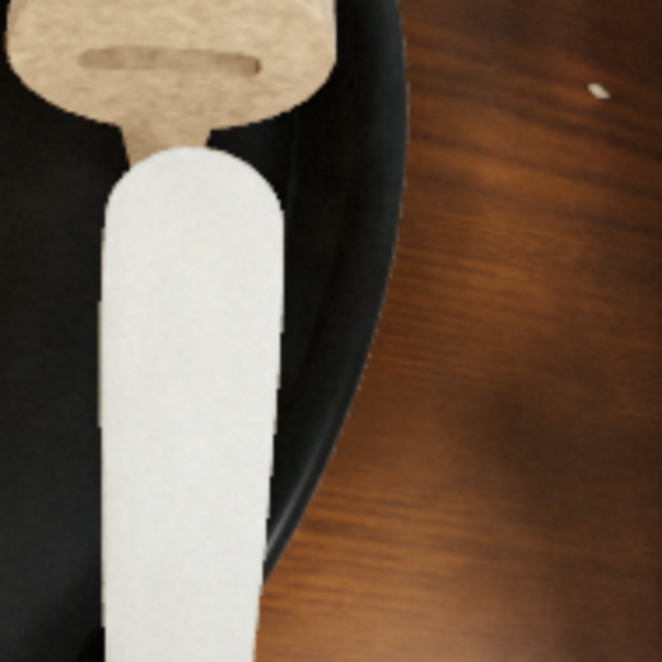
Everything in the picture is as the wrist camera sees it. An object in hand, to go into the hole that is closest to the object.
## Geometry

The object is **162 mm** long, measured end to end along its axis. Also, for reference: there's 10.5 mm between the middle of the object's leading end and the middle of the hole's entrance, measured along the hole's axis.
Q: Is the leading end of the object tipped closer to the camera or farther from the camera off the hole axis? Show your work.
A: If it were straight, the object would be seen about 64° from end-on
It's seen about 54° from end-on
Its tail end leans 64 - 54 = 10° closer to the camera, so its leading end points farther from the camera
Answer: farther

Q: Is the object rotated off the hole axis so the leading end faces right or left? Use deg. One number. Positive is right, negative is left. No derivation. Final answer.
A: 1

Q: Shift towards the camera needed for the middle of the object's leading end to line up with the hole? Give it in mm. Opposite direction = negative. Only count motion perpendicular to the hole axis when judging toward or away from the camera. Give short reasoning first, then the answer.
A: Leading end at [197, 151], hole at [170, 59]
Gap along the axis ≈ 10.5 mm
Pushed straight in, it lands at [198, 83]
Its miss has a component of 22.6 px farther from the camera
Scale that way ≈ 3.76 px/mm
Offset = 22.6 / 3.76 = 6.0 mm
Answer: 6.0

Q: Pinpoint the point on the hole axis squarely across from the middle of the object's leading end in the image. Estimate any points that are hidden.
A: [167, 129]

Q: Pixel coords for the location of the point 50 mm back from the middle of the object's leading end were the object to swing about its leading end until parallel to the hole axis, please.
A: [185, 535]
